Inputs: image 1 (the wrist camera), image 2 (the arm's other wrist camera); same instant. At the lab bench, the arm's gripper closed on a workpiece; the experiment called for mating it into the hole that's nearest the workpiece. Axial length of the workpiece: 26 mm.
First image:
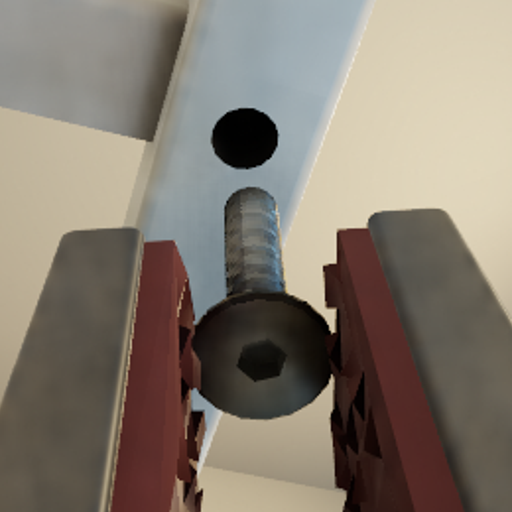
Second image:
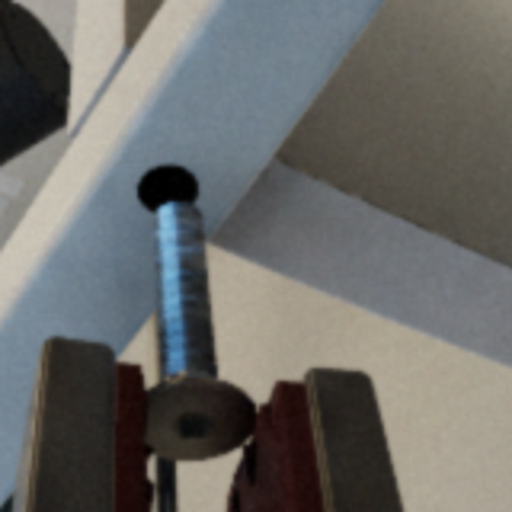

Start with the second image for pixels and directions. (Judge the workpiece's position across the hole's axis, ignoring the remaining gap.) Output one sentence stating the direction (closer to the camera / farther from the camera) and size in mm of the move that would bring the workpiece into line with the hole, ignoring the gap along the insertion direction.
Move it 2.6 mm farther from the camera.
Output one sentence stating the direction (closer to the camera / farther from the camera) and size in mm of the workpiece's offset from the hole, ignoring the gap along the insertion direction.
The workpiece is 2.6 mm closer to the camera.
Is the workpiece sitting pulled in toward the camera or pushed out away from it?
Pulled in toward the camera, 2.6 mm.
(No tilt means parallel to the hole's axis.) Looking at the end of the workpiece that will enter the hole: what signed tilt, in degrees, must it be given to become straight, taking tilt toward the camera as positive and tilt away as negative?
-5.9°
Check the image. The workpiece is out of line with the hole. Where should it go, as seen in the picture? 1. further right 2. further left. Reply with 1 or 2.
2
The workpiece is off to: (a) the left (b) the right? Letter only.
b
